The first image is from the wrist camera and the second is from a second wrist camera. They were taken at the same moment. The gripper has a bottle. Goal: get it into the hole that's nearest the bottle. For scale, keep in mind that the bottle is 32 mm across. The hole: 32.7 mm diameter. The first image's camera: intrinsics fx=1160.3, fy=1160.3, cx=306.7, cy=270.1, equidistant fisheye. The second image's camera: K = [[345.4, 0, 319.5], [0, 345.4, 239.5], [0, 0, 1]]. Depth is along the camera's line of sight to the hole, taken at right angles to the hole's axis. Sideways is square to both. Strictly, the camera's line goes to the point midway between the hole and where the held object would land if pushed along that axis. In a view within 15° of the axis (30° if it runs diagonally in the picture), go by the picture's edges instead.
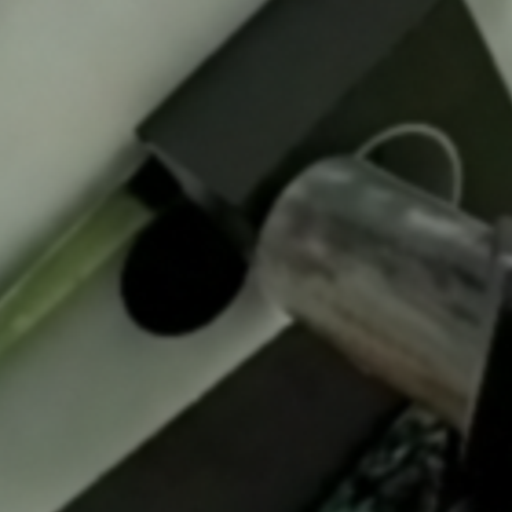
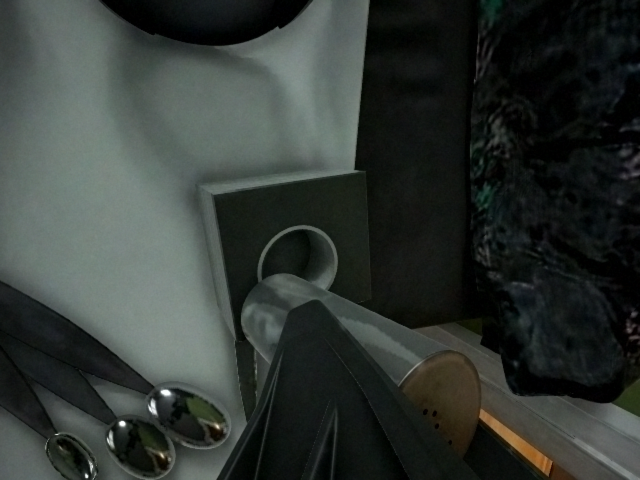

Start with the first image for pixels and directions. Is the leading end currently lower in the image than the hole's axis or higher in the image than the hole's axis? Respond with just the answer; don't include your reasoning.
Lower
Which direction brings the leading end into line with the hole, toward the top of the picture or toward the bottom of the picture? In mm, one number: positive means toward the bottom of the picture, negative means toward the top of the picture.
-11.9
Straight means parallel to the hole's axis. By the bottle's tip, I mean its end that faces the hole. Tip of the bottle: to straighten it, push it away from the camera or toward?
Away
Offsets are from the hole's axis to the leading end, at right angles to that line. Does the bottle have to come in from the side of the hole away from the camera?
No
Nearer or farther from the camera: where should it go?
farther
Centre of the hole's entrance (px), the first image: (393, 208)
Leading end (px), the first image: (322, 235)
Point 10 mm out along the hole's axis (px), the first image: (425, 229)
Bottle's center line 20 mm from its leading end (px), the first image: (397, 280)
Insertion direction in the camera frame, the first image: [-0.57, -0.44, 0.69]
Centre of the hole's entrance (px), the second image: (299, 268)
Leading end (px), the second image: (279, 312)
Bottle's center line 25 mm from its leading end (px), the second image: (309, 334)
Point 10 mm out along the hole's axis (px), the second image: (310, 275)
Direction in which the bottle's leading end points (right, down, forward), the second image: [-0.51, -0.12, 0.85]
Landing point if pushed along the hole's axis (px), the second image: (277, 309)
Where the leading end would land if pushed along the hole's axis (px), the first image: (314, 229)
